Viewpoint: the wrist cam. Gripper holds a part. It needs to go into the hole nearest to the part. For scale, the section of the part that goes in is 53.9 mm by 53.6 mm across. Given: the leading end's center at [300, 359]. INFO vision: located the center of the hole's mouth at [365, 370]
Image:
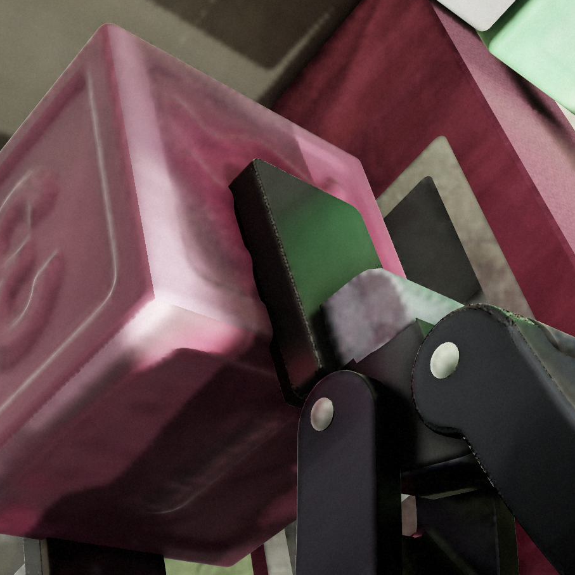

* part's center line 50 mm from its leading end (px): [47, 272]
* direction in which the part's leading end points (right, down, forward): [0.71, 0.31, 0.63]
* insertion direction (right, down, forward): [0.76, 0.38, 0.52]
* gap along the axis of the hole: 12.8 mm
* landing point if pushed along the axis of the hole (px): [354, 383]
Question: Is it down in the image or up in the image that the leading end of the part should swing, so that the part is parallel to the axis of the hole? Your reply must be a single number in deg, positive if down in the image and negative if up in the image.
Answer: 3
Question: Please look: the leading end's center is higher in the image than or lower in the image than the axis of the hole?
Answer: lower
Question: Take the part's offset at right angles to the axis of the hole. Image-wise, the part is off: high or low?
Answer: Low
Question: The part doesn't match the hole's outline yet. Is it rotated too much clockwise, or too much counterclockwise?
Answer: It's rotated too much clockwise.
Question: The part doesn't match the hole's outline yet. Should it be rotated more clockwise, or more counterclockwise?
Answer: It should be rotated more counterclockwise.
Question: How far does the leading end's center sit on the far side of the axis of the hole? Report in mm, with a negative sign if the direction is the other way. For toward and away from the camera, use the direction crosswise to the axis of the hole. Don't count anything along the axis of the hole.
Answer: 1.6
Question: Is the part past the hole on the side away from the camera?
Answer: Yes
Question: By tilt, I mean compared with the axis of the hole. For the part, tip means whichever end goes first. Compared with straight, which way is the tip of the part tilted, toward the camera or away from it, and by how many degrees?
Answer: Away from the camera, 7°
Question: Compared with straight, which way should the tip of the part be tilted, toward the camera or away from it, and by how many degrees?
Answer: Toward the camera, 7°
